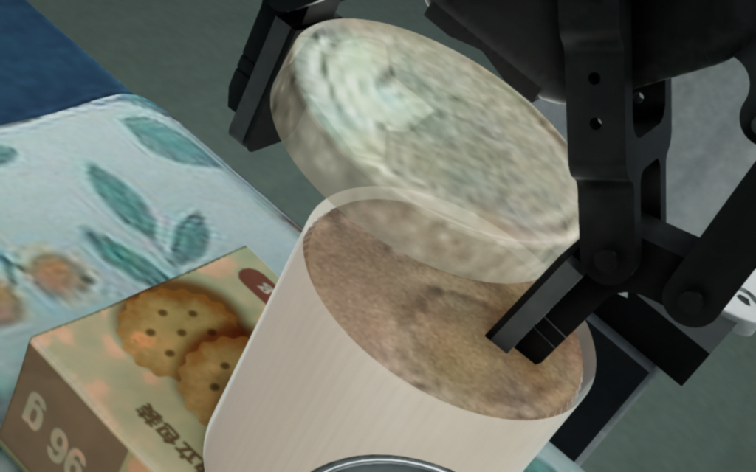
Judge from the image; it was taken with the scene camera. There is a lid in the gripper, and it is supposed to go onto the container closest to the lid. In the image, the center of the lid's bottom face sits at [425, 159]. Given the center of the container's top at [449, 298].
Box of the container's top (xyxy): [306, 198, 584, 419]
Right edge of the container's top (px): [584, 379]
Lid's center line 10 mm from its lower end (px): [445, 127]
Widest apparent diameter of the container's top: 314 px
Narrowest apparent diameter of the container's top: 172 px
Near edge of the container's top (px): [404, 386]
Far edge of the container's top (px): [483, 231]
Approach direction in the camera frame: [-0.41, 0.74, 0.53]
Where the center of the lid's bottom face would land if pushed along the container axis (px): [388, 225]
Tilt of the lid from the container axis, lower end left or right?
Left
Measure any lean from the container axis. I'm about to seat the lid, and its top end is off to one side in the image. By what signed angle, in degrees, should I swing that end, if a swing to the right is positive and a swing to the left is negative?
-3°
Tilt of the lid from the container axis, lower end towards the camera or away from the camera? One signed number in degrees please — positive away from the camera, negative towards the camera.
1
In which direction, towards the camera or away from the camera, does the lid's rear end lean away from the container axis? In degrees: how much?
Towards, 1°
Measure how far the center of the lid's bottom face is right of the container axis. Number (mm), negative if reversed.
-22.3
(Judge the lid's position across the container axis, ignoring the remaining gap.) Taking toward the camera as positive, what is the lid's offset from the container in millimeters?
-14.5 mm
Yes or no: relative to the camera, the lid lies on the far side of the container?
Yes
